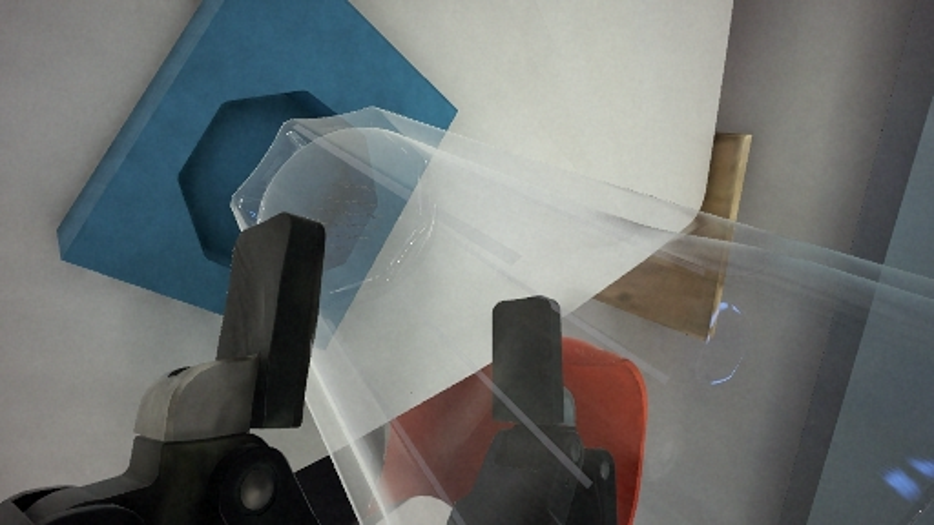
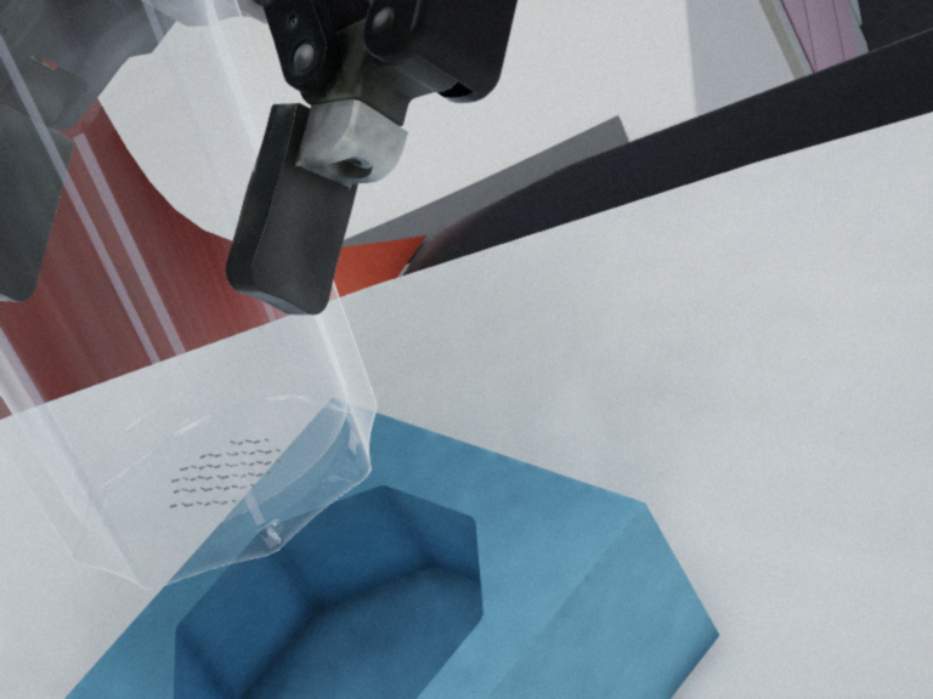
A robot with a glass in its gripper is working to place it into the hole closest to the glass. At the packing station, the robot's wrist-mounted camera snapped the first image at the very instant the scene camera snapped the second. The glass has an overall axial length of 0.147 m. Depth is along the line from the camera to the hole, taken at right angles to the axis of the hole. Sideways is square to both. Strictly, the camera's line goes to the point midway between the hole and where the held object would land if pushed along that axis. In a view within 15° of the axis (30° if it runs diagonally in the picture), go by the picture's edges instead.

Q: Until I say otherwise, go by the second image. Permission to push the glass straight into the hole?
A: No. Tilt the glass's back end 8° left and 8° towards the camera, pivoting on its leading end. Then slide it straight in.

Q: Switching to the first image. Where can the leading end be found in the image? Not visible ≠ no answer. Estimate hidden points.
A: (344, 212)

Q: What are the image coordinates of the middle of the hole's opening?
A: (291, 192)

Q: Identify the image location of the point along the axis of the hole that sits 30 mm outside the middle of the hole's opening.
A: (324, 205)

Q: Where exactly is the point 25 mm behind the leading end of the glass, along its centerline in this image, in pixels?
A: (380, 245)

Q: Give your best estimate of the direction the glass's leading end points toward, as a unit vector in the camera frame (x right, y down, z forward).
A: [-0.59, -0.45, 0.67]

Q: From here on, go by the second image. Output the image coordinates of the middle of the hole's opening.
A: (324, 622)

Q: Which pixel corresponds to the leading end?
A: (228, 485)

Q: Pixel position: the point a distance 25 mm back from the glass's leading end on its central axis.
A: (180, 386)

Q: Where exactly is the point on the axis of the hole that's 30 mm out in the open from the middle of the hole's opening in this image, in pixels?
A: (262, 531)

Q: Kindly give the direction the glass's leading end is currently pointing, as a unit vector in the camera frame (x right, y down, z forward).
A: [0.34, 0.82, 0.46]

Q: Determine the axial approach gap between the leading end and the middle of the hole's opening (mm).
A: 45.2

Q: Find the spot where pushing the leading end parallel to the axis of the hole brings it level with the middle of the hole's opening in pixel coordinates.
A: (324, 623)

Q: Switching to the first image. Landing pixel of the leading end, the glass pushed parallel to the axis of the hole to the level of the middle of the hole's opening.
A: (291, 191)
